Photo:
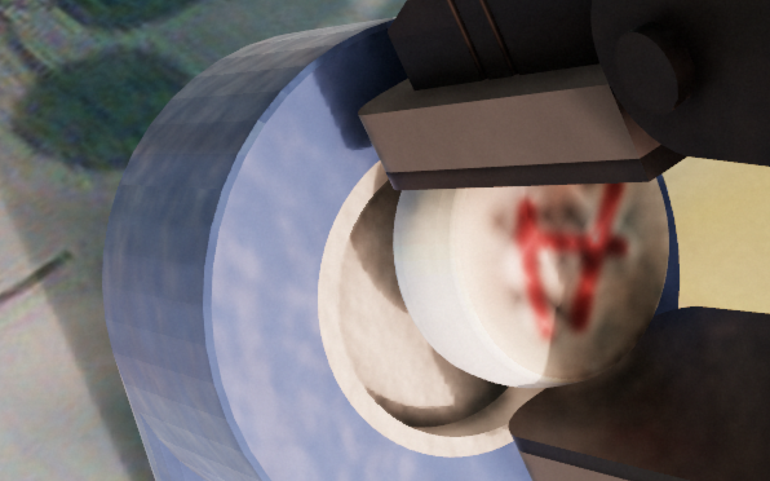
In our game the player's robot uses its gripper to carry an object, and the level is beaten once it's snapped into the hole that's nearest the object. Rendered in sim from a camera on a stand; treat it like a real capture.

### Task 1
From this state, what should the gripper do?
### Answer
Tilt the object's tail end 4° down in the image and 5° closer to the camera, pivoting on its leading end. Shift the object 4.7 mm down in the image and 0.8 mm closer to the camera. Then slide it straight in.
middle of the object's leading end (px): (498, 245)
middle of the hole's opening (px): (466, 294)
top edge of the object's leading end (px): (508, 110)
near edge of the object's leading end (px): (386, 229)
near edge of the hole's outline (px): (338, 280)
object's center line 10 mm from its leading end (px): (571, 242)
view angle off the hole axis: 32°
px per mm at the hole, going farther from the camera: 9.4
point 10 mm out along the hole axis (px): (527, 302)
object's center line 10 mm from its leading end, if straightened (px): (563, 251)
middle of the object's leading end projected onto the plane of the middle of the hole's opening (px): (480, 243)
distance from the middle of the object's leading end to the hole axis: 4.7 mm
